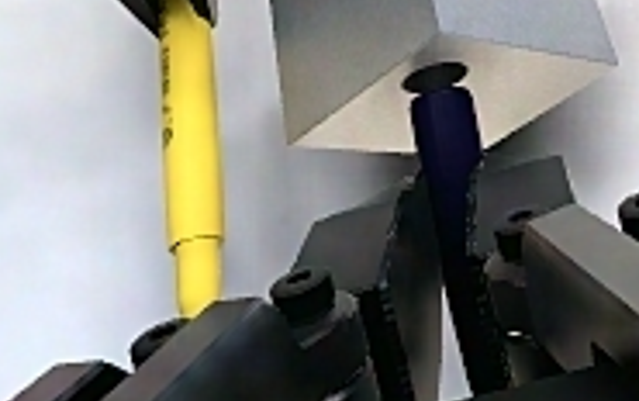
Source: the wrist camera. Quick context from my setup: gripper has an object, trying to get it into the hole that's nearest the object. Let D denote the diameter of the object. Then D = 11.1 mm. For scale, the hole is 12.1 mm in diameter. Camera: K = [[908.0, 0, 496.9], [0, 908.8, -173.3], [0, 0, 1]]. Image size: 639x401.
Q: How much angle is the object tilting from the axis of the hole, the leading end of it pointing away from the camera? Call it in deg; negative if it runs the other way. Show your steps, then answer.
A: If it were straight, the object would be seen about 69° from end-on
It's seen about 76° from end-on
Its back end leans 76 - 69 = 7° away from the camera, so its leading end points towards the camera
Answer: -7
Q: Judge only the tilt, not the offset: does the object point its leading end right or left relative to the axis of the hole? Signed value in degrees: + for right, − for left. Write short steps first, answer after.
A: Leading end at (439, 96)
30 mm back along its center line: (474, 286)
If it were straight, that would be at (482, 280)
The difference has a component of 8.8 px left
At about 6.53 px/mm, that's 8.8 / 6.53 = 1.3 mm
Its back end leans asin(1.3 / 30) = 2° that way, so its leading end points right
Answer: 2
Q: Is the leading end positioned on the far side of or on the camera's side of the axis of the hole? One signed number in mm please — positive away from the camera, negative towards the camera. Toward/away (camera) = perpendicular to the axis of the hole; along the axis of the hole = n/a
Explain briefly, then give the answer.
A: Leading end at (439, 96), hole at (435, 78)
Gap along the axis ≈ 4.0 mm
Pushed straight in, it lands at (434, 74)
Its miss has a component of 3.4 px towards the camera
Scale that way ≈ 2.26 px/mm
Offset = 3.4 / 2.26 = 1.5 mm
Answer: -1.5
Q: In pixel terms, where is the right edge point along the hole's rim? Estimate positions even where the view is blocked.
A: (468, 69)
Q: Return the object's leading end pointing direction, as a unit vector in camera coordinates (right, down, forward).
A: [-0.21, -0.85, 0.49]
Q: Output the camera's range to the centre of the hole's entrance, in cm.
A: 16.7 cm
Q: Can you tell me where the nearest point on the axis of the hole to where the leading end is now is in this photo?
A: (439, 99)
